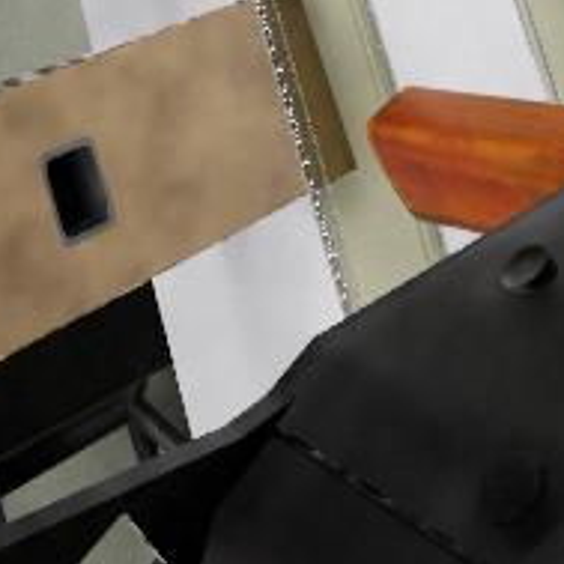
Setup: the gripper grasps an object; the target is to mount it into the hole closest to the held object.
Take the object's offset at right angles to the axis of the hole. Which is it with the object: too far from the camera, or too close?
Too far from the camera, 2 mm.
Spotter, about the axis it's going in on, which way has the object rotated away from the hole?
Counterclockwise
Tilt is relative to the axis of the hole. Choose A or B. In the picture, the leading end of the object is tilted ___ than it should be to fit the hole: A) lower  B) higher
B
